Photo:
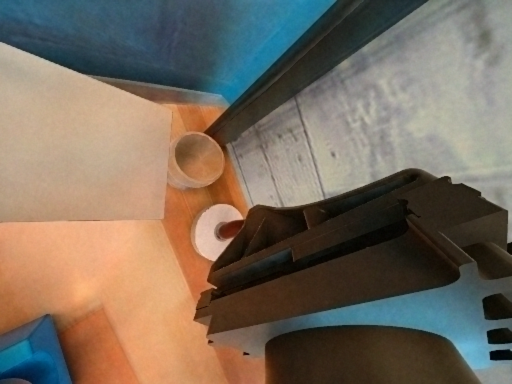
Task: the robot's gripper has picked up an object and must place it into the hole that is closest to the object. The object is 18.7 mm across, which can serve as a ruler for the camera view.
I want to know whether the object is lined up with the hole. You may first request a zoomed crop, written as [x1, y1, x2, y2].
[170, 200, 270, 300]
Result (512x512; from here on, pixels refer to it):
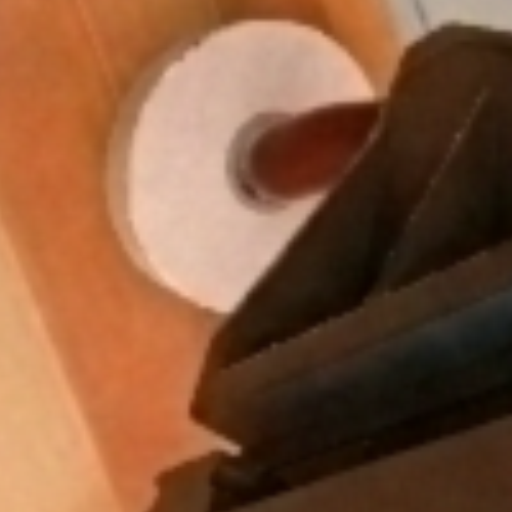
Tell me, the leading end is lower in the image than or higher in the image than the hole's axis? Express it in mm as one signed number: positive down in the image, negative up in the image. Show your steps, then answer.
Leading end at (272, 164), hole at (272, 161)
Gap along the axis ≈ 3.9 mm
Pushed straight in, it lands at (264, 163)
Its miss has a component of 3.6 px down in the image
Scale that way ≈ 4.44 px/mm
Offset = 3.6 / 4.44 = 0.8 mm
Answer: 0.8
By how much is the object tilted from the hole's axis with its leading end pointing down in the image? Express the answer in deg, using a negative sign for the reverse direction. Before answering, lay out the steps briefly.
Leading end at (272, 164)
30 mm back along its center line: (358, 138)
If it were straight, that would be at (343, 174)
The difference has a component of 38.5 px up in the image
At about 5.07 px/mm, that's 38.5 / 5.07 = 7.6 mm
Its rear end leans asin(7.6 / 30) = 15° that way, so its leading end points down in the image
Answer: 15
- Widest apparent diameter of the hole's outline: 86 px
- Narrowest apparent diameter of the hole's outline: 72 px
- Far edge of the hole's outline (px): (307, 166)
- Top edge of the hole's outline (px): (280, 119)
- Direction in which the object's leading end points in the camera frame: [-0.73, 0.34, 0.60]
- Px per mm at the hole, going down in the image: 4.4
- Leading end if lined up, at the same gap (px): (280, 162)
